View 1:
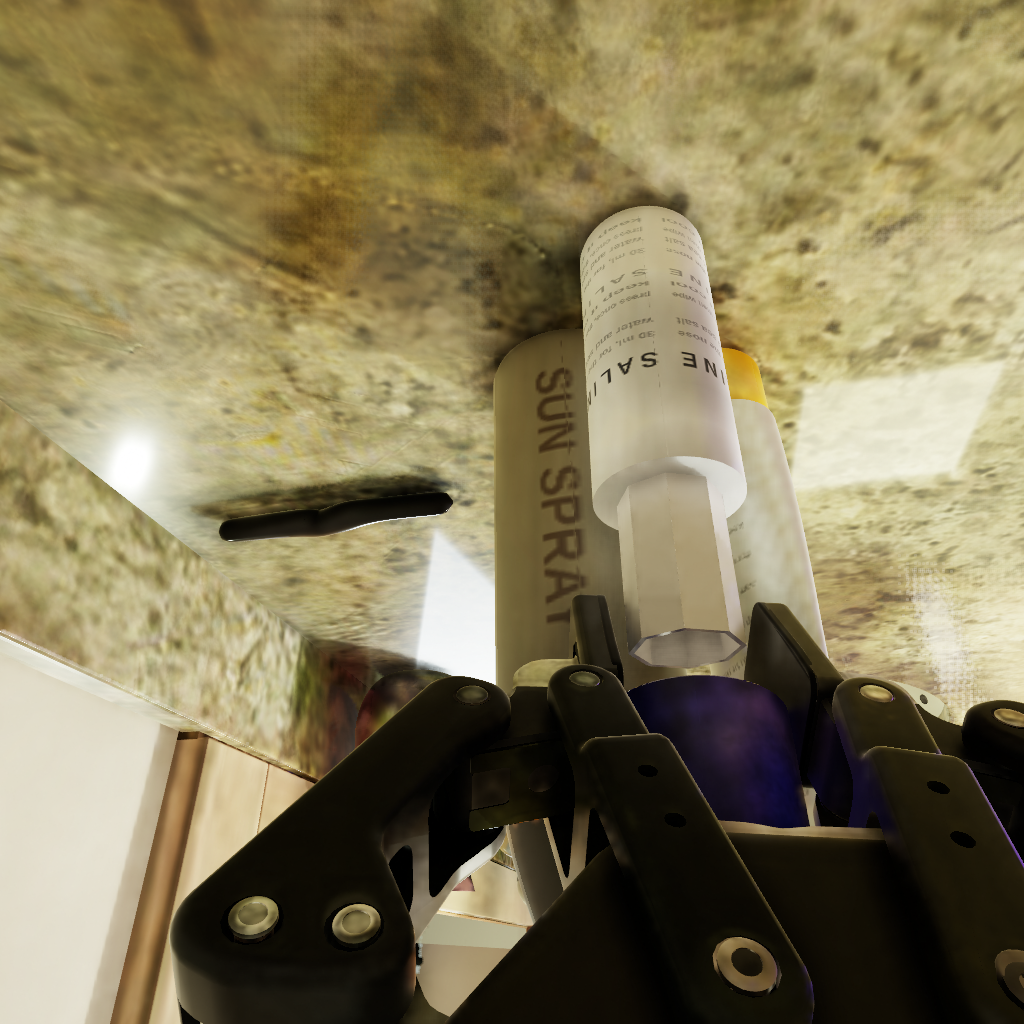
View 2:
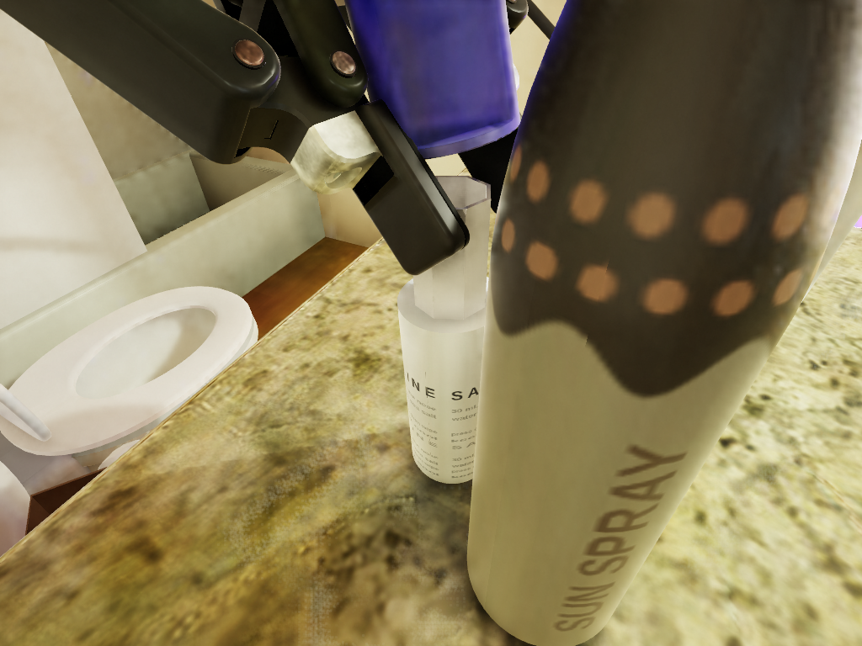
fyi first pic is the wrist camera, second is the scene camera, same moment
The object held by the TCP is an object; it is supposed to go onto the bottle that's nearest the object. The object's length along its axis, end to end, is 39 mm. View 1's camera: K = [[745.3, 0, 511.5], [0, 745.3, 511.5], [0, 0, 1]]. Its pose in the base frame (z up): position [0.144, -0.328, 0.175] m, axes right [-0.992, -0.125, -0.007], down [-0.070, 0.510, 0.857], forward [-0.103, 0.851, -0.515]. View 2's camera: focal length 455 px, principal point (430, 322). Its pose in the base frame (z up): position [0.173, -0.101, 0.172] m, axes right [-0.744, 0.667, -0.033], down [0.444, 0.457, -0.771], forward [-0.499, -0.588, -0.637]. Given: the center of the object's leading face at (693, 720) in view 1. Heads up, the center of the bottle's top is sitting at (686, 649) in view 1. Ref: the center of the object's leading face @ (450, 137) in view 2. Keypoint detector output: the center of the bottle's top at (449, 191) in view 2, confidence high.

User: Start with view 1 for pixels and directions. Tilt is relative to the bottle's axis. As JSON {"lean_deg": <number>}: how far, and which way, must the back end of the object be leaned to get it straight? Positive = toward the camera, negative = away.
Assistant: {"lean_deg": -12}

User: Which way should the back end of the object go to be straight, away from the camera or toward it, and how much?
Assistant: Away from the camera, 12 degrees.

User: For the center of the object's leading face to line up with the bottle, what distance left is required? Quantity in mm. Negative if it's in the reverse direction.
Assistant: -0.2
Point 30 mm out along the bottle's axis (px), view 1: (704, 804)
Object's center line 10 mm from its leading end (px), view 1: (699, 769)
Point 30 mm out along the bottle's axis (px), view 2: (449, 67)
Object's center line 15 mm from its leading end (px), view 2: (438, 71)
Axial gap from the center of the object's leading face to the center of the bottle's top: 14.4 mm
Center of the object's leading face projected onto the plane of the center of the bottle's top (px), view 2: (450, 191)
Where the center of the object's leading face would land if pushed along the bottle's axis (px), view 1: (685, 650)

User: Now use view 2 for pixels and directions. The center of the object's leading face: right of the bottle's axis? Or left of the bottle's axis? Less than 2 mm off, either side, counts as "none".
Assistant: none

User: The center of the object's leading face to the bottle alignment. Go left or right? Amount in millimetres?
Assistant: 0.3 mm left

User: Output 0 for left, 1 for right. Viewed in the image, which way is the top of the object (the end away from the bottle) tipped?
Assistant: 0

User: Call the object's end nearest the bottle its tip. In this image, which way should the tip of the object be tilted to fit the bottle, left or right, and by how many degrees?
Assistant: Left, 11 degrees
